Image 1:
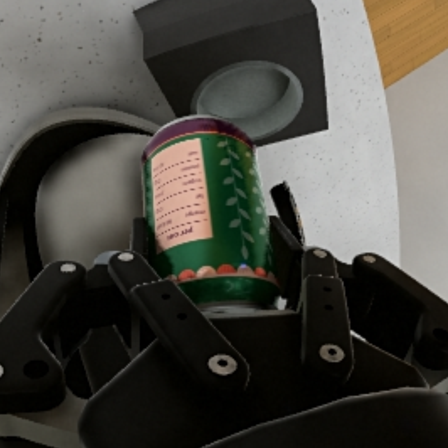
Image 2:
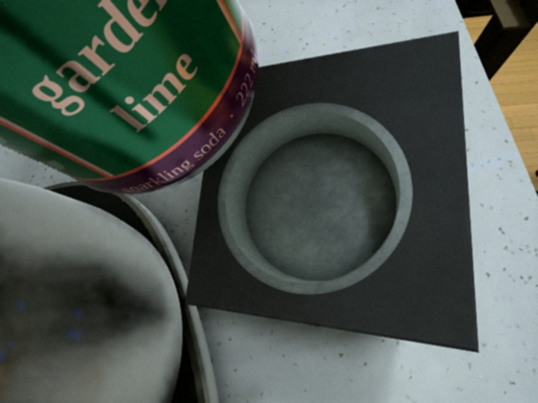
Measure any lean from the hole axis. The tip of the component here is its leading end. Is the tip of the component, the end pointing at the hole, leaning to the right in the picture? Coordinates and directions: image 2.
No
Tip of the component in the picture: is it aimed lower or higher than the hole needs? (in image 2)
lower
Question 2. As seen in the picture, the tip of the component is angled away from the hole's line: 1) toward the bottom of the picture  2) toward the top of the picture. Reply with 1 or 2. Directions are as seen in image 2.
1
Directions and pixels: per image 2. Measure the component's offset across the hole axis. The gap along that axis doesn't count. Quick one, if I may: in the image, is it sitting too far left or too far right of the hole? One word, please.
left
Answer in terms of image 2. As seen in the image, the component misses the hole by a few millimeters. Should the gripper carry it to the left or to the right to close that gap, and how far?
To the right, 28.6 mm
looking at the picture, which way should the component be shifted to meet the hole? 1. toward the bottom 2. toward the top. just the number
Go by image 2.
1
